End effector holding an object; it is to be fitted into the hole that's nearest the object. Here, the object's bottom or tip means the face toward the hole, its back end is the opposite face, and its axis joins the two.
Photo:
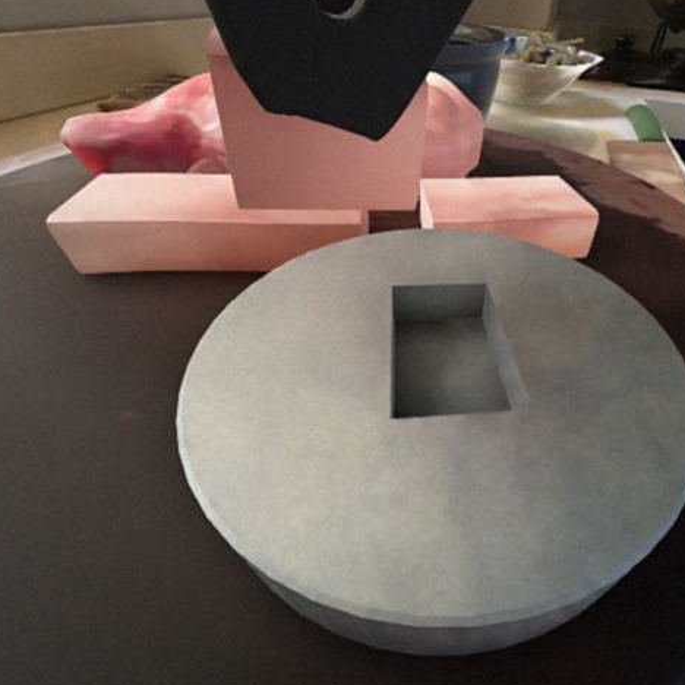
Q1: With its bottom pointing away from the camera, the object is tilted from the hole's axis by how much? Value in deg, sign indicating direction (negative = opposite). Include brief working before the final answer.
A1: Bottom at [318, 168]
10 mm back along its center line: [314, 106]
If it were straight, that would be at [307, 105]
The difference has a component of 0.1 px away from the camera
At about 1.66 px/mm, that's 0.1 / 1.66 = 0.1 mm
Its back end leans asin(0.1 / 10) = 1° that way, so its bottom points toward the camera
Answer: -1

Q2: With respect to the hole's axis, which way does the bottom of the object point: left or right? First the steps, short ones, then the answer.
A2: Bottom at [318, 168]
10 mm back along its center line: [314, 106]
If it were straight, that would be at [307, 105]
The difference has a component of 7.3 px right
At about 6.42 px/mm, that's 7.3 / 6.42 = 1.1 mm
Its back end leans asin(1.1 / 10) = 6° that way, so its bottom points left
Answer: Left

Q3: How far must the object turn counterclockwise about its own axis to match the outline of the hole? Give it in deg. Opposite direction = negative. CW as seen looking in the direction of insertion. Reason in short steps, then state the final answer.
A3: Across its bottom, its midline runs from [241, 165] to [386, 171]
Matched to the hole, that would run from [243, 159] to [388, 177]
So it's rolled about 13° counterclockwise
Answer: -13

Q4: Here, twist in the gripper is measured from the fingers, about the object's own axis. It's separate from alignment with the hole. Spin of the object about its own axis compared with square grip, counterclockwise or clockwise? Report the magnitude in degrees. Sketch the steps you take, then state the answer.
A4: Across its bottom, its midline runs from [241, 165] to [386, 171]
Square in the fingers, that would run from [241, 165] to [386, 172]
So it's rolled about 1° counterclockwise
Answer: Counterclockwise, 1 deg

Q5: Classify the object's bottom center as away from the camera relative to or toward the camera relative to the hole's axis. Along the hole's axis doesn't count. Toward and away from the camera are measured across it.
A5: Away

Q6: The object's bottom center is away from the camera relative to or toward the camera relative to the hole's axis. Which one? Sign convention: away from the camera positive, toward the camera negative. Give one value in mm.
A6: 15.1

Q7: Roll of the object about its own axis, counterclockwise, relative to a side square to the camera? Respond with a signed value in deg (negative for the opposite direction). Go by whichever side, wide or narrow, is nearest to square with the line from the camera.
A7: 6

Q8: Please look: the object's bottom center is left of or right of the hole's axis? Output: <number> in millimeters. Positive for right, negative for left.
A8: -23.0

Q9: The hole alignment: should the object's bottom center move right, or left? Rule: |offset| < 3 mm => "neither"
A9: Right
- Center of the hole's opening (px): [449, 338]
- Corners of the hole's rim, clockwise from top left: [388, 286], [489, 283], [532, 408], [390, 419]
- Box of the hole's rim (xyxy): [388, 283, 532, 419]
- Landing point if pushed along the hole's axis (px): [342, 300]
